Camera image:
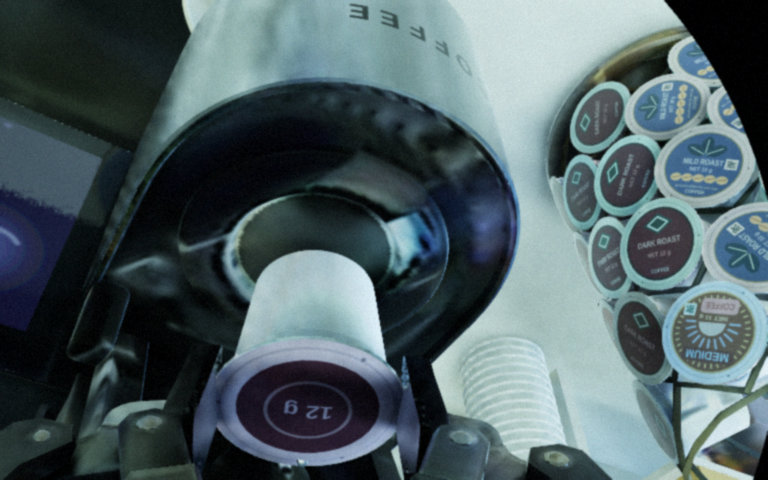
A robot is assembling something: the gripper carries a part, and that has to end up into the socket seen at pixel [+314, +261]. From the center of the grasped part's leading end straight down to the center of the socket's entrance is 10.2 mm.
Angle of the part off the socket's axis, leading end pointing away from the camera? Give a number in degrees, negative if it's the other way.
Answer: +4
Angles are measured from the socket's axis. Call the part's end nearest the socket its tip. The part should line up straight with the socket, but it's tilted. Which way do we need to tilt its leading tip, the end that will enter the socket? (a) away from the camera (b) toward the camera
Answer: b
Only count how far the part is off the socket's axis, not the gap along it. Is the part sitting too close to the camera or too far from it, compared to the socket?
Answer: Too far
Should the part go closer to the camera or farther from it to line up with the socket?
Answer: Closer
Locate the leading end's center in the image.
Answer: [315, 295]
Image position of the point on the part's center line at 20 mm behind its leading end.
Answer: [312, 341]
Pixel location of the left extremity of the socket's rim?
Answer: [226, 257]
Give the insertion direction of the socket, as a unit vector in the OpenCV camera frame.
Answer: [-0.04, -0.67, 0.74]
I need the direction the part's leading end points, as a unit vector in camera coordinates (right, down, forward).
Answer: [-0.04, -0.61, 0.79]
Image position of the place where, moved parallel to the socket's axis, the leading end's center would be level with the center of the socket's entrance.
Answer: [316, 272]
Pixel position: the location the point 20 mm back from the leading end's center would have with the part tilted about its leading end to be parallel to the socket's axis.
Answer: [312, 345]
